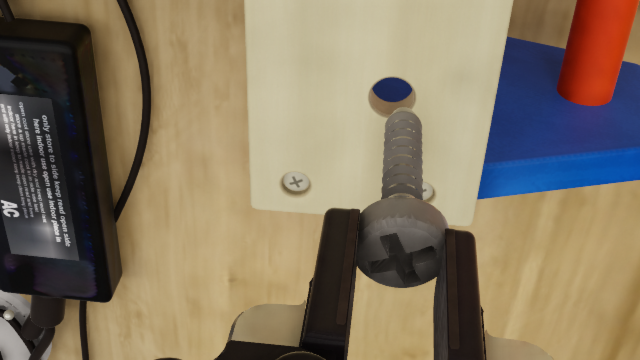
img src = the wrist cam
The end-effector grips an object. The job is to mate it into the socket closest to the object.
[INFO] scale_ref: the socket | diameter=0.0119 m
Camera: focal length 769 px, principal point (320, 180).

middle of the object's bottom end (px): (403, 116)
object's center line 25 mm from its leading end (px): (402, 180)
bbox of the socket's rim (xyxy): [369, 78, 414, 117]
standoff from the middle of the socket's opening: 21 mm
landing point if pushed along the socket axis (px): (404, 77)
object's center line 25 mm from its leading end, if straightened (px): (402, 173)
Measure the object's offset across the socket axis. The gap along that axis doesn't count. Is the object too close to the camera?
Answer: Yes.
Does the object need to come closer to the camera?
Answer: No.
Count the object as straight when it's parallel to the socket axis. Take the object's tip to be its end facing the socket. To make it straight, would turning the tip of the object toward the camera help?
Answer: No
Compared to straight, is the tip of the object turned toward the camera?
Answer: Yes
